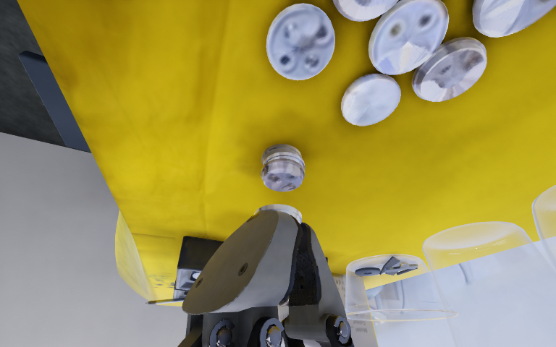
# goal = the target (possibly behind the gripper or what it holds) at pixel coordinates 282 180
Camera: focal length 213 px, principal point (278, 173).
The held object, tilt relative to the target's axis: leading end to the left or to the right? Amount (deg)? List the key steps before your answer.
Leading end at (277, 215)
10 mm back along its center line: (277, 233)
If it were straight, that would be at (277, 233)
The difference has a component of 0.2 px to the left
At about 1.94 px/mm, that's 0.2 / 1.94 = 0.1 mm
Its tail end leans asin(0.1 / 10) = 1° that way, so its leading end points to the right
=> Right, 1 degree
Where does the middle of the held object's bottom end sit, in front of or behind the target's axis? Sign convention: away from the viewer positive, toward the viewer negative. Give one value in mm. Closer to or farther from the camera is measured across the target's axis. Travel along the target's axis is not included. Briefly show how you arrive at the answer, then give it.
Leading end at (277, 215), target at (282, 180)
Gap along the axis ≈ 20.0 mm
Pushed straight on, it lands at (278, 185)
Its miss has a component of 4.9 px away from the viewer
Scale that way ≈ 0.98 px/mm
Offset = 4.9 / 0.98 = 5.0 mm
=> 5.0
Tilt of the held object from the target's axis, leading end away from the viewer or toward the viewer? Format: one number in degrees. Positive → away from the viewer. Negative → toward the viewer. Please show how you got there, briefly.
If it were straight, the held object would be seen about 63° from end-on
It's seen about 62° from end-on
Its tail end leans 63 - 62 = 1° toward the viewer, so its leading end points away from the viewer
=> 1
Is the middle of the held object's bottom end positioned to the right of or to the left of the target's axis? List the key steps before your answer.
Leading end at (277, 215), target at (282, 180)
Gap along the axis ≈ 20.0 mm
Pushed straight on, it lands at (278, 185)
Its miss has a component of 4.1 px to the left
Scale that way ≈ 1.68 px/mm
Offset = 4.1 / 1.68 = 2.4 mm
=> Left
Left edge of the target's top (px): (262, 180)
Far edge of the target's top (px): (282, 192)
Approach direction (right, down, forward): [0.02, -0.78, 0.62]
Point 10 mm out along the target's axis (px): (282, 195)
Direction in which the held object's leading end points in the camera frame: [0.03, -0.78, 0.63]
